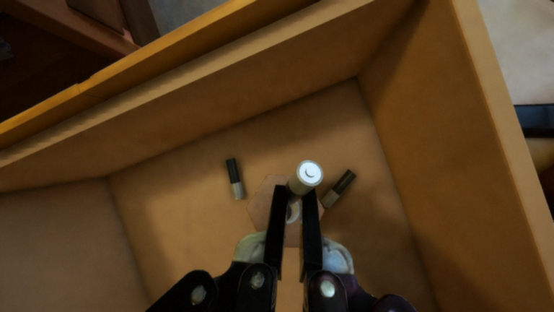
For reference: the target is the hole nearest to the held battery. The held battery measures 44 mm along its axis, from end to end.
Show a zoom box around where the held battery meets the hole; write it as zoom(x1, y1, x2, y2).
zoom(230, 150, 330, 250)
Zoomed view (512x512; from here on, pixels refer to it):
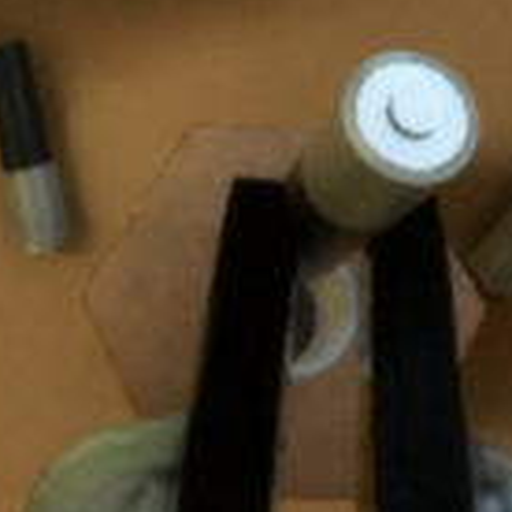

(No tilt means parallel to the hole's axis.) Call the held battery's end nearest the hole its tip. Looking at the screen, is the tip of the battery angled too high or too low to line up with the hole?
Too low

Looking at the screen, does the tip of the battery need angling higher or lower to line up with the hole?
Higher

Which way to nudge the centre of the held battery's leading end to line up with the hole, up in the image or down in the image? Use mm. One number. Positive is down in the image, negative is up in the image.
5.6

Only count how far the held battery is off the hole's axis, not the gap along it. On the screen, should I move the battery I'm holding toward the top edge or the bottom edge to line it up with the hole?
bottom

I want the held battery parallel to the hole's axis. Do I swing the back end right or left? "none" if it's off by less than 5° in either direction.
none

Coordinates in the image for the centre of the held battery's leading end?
(302, 235)

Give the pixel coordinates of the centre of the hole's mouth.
(287, 301)

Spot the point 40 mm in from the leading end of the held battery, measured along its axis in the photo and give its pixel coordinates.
(403, 128)

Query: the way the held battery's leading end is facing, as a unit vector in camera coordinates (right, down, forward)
[-0.14, 0.40, 0.91]

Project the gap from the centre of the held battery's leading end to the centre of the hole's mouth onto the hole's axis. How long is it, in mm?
Can't tell exactly from nearly end-on: roughly 8 to 22 mm. A look from the side would help.

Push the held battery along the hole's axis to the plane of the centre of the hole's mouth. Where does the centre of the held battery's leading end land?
(278, 256)
